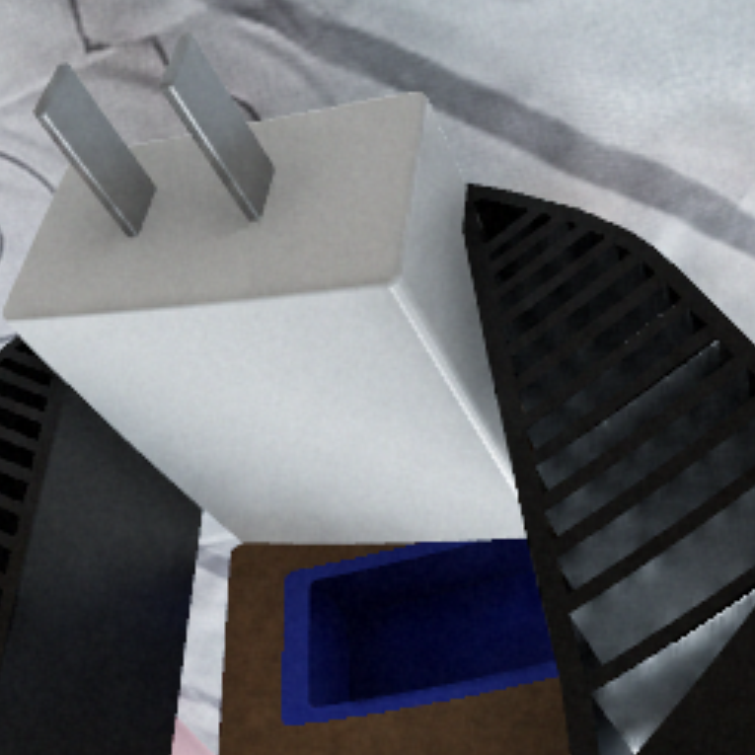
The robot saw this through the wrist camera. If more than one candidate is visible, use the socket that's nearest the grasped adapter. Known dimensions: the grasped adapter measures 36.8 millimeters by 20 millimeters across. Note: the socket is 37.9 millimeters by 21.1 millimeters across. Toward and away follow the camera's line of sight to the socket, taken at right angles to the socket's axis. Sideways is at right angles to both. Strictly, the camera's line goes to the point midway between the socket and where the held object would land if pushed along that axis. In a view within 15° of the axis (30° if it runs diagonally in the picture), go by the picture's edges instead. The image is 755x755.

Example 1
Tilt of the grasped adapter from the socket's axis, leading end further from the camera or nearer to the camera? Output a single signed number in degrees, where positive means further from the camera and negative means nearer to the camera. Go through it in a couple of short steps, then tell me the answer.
If it were straight, the grasped adapter would be seen about 39° from end-on
It's seen about 34° from end-on
Its tail end leans 39 - 34 = 5° nearer to the camera, so its leading end points further from the camera
Answer: 5

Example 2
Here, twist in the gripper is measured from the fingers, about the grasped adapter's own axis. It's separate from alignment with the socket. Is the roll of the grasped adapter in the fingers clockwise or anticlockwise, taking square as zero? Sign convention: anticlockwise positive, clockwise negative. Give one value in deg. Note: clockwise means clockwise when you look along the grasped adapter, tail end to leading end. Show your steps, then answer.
Across its leading end, its midline runs from (255, 472) to (554, 456)
Square in the fingers, that would run from (252, 496) to (552, 430)
So it's rolled about 10° clockwise
Answer: -10

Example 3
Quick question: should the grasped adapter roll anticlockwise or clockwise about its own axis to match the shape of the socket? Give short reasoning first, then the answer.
Across its leading end, its midline runs from (255, 472) to (554, 456)
Matched to the socket, that would run from (252, 499) to (552, 427)
So it's rolled about 12° clockwise
Answer: Anticlockwise
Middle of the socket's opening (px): (432, 618)
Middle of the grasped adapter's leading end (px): (396, 467)
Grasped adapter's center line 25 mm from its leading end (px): (308, 352)
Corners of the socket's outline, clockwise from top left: (309, 581), (554, 521), (576, 655), (308, 708)
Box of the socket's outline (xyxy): [308, 521, 576, 708]
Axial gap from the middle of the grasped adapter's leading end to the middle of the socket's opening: 32.2 mm
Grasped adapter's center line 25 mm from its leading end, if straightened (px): (297, 341)
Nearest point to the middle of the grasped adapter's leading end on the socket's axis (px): (330, 516)
